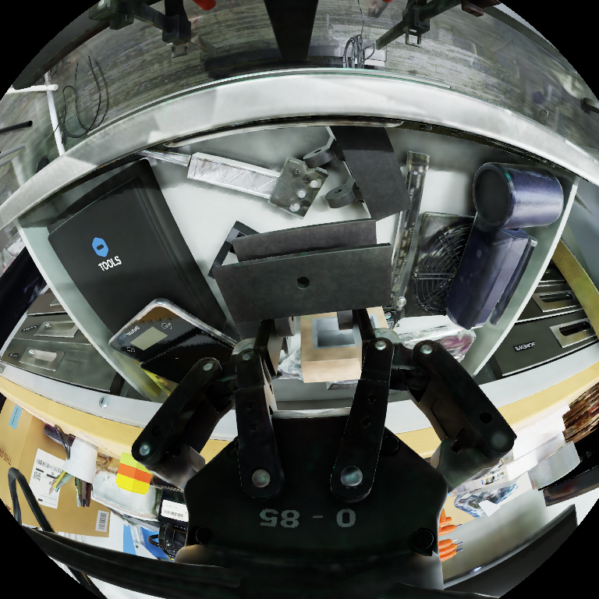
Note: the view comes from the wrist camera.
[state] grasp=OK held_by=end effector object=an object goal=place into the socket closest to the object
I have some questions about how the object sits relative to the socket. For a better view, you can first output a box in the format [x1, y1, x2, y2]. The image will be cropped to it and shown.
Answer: [200, 170, 480, 450]
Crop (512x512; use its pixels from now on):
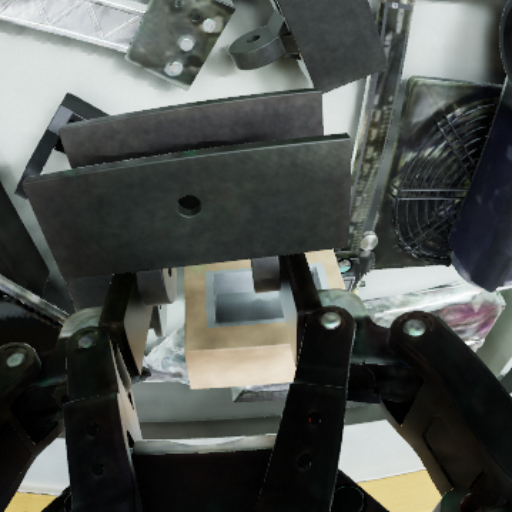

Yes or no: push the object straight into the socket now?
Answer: No. Tilt the object's rear end 5 degrees right and 4 degrees closer to the camera, pivoting on its leading end. Move the object 0.019 m right and 0.022 m farther from the camera. Then push it straight in.

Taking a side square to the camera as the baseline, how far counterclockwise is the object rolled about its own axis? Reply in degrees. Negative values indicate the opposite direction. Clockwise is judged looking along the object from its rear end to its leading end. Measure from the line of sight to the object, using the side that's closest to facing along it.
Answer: -7

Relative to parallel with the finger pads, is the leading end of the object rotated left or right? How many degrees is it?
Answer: Right, 1 degree

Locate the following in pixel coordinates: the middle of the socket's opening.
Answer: x=268, y=293

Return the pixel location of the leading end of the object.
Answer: x=215, y=289

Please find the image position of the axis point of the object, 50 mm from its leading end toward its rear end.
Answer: x=188, y=150

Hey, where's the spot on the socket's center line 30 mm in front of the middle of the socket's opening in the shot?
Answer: x=271, y=238

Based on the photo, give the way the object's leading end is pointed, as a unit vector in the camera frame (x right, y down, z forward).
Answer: [0.18, 0.77, 0.61]

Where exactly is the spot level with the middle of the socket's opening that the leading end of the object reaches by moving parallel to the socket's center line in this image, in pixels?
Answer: x=218, y=338
